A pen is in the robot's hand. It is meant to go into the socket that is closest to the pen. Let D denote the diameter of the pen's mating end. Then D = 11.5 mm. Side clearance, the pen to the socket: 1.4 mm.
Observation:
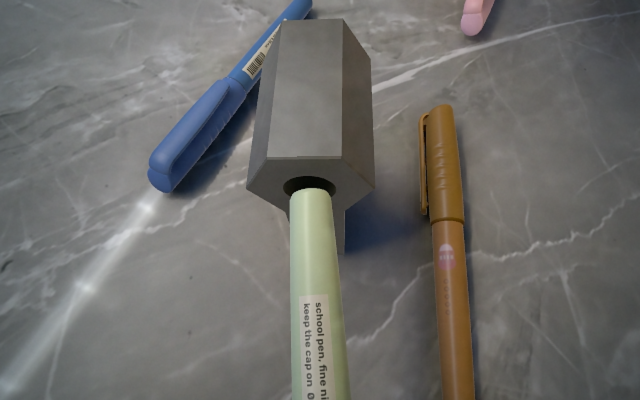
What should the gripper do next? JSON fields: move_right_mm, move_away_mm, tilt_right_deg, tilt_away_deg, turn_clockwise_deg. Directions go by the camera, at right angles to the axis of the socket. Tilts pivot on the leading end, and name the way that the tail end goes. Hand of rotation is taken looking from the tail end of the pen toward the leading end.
{"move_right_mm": -0.1, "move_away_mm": 9.9, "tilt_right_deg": -6, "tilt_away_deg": -5, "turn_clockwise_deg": 0}
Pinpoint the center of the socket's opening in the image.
(309, 189)
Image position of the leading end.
(310, 193)
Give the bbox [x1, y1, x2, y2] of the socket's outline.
[283, 175, 336, 201]
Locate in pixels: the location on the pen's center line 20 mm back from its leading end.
(315, 277)
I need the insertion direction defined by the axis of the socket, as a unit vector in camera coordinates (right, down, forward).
[0.03, -0.89, 0.45]
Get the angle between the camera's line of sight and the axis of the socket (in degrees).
62.0
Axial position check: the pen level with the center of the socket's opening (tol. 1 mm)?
No
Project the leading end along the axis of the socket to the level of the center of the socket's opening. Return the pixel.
(311, 170)
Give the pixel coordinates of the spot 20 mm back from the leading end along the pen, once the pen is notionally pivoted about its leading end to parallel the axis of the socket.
(305, 276)
